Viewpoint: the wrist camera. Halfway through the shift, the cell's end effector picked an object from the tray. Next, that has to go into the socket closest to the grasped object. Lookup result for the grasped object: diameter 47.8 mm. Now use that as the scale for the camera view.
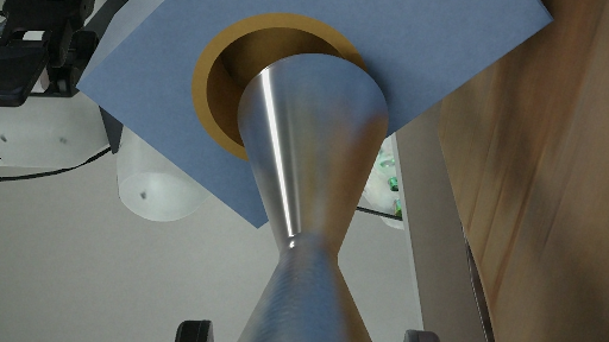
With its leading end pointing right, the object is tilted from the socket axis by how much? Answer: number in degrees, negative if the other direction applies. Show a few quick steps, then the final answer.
Leading end at (312, 121)
50 mm back along its center line: (309, 223)
If it were straight, that would be at (314, 226)
The difference has a component of 4.9 px left
At about 3.87 px/mm, that's 4.9 / 3.87 = 1.3 mm
Its back end leans asin(1.3 / 50) = 1° that way, so its leading end points right
Final answer: 1
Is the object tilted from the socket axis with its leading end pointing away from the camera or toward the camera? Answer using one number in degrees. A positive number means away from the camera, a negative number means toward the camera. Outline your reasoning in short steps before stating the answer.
Leading end at (312, 121)
50 mm back along its center line: (309, 223)
If it were straight, that would be at (314, 226)
The difference has a component of 2.7 px toward the camera
At about 2.9 px/mm, that's 2.7 / 2.9 = 0.9 mm
Its back end leans asin(0.9 / 50) = 1° that way, so its leading end points away from the camera
Final answer: 1
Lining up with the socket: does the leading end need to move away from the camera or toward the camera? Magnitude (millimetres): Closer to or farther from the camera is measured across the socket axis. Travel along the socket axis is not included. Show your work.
Leading end at (312, 121), socket at (281, 96)
Gap along the axis ≈ 10.6 mm
Pushed straight in, it lands at (312, 103)
Its miss has a component of 6.7 px away from the camera
Scale that way ≈ 2.61 px/mm
Offset = 6.7 / 2.61 = 2.6 mm
Final answer: toward, 2.6 mm
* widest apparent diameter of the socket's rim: 150 px
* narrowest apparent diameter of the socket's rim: 129 px
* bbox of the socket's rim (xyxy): [206, 27, 355, 156]
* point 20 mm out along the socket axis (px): (279, 130)
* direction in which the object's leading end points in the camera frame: [0.03, -0.59, 0.81]
